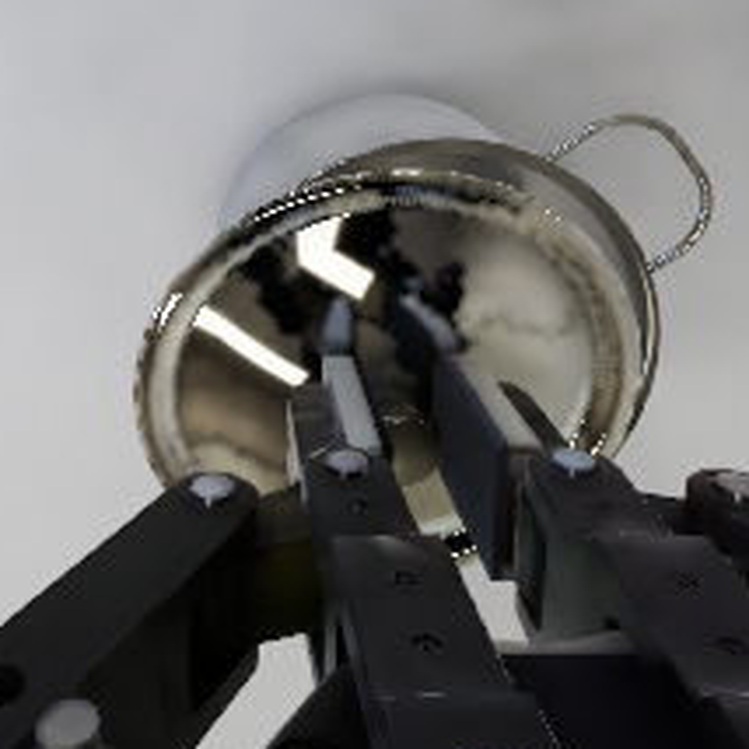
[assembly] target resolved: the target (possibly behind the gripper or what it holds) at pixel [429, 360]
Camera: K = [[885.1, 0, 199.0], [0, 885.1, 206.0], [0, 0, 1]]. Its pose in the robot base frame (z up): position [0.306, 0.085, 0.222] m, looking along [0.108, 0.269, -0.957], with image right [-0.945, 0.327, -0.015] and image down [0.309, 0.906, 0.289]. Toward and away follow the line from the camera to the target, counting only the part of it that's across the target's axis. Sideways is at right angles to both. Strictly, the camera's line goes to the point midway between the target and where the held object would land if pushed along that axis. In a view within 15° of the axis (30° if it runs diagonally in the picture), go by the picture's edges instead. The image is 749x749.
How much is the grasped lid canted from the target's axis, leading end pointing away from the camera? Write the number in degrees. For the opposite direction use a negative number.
-8

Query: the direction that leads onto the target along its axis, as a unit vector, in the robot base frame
[0.00, 0.00, -1.00]

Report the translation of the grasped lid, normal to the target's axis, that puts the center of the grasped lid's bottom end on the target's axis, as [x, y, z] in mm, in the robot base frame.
[-11.9, 1.8, 0.0]

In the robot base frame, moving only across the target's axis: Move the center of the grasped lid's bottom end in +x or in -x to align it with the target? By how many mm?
11.9 mm -x

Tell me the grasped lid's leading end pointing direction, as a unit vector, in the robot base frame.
[-0.04, -0.14, -0.99]

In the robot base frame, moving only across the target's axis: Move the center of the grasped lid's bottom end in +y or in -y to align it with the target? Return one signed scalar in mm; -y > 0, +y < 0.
-1.8
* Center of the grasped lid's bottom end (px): (380, 392)
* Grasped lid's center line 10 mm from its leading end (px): (390, 424)
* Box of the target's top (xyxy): [203, 139, 660, 551]
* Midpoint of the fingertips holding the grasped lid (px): (393, 405)
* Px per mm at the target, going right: 4.9
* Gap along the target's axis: 9.7 mm
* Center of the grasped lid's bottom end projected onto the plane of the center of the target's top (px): (372, 369)
